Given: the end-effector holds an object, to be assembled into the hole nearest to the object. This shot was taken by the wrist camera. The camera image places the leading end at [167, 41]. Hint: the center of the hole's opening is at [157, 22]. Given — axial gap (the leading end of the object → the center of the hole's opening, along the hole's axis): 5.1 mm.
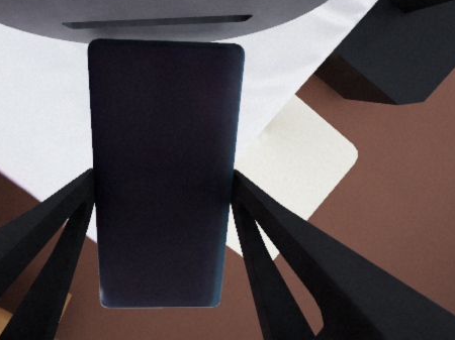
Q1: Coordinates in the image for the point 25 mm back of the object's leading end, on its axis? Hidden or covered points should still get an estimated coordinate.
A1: [166, 94]
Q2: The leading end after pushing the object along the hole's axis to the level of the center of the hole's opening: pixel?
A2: [166, 29]
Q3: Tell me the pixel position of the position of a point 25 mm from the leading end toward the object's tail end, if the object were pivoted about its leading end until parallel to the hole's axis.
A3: [169, 94]
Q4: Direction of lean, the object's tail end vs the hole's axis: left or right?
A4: left
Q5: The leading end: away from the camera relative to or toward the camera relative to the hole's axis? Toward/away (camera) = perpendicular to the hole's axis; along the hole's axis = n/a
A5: away
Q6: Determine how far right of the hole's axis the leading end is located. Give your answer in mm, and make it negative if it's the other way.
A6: 3.6
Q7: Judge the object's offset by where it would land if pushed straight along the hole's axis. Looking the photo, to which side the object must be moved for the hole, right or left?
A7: Left
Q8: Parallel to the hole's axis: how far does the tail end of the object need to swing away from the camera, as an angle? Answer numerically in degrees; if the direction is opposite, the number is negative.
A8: -5
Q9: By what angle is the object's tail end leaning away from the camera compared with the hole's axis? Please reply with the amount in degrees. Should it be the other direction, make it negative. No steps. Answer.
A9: 5
